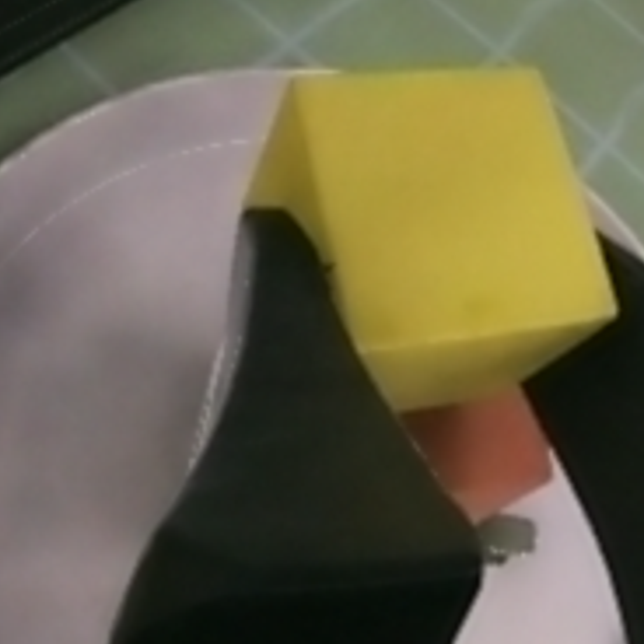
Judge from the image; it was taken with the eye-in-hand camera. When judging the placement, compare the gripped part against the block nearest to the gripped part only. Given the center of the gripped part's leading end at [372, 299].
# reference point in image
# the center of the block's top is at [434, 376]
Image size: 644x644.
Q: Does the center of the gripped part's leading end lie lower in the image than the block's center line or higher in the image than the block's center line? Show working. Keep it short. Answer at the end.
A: Bottom at [372, 299], block at [434, 376]
Gap along the axis ≈ 4.6 mm
Pushed straight on, it lands at [363, 312]
Its miss has a component of 66.0 px toward the top of the picture
Scale that way ≈ 6.33 px/mm
Offset = 66.0 / 6.33 = 10.4 mm
Answer: Higher
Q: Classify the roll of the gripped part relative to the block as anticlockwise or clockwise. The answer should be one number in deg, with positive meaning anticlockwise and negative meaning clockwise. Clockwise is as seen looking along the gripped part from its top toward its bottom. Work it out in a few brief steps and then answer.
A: Across its bottom, its midline runs from [348, 194] to [395, 412]
Matched to the block, that would run from [357, 194] to [385, 413]
So it's rolled about 5° anticlockwise
Answer: 5
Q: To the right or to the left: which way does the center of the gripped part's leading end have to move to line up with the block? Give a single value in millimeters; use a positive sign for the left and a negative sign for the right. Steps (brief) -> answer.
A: Bottom at [372, 299], block at [434, 376]
Gap along the axis ≈ 4.6 mm
Pushed straight on, it lands at [363, 312]
Its miss has a component of 62.2 px to the left
Scale that way ≈ 6.3 px/mm
Offset = 62.2 / 6.3 = 9.9 mm
Answer: -9.9
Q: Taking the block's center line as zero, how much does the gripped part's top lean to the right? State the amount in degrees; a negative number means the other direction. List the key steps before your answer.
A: Bottom at [372, 299]
30 mm back along its center line: [445, 209]
If it were straight, that would be at [441, 196]
The difference has a component of 2.2 px to the right
At about 7.74 px/mm, that's 2.2 / 7.74 = 0.3 mm
Its top leans asin(0.3 / 30) = 1° that way, so its bottom points to the left
Answer: 1
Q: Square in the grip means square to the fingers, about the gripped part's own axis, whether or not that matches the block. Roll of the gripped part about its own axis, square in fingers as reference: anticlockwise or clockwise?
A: Anticlockwise
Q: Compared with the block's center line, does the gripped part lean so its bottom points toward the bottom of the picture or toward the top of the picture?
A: Up
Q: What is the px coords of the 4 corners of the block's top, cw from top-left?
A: [306, 270], [517, 266], [558, 480], [330, 501]
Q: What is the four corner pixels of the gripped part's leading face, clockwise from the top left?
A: [239, 203], [448, 186], [502, 396], [278, 429]
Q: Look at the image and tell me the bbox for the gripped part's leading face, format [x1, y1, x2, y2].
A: [239, 186, 502, 429]
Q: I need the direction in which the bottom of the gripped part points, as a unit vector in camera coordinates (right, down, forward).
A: [-0.05, 0.45, 0.89]
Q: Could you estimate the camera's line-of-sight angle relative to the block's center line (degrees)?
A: 28 degrees
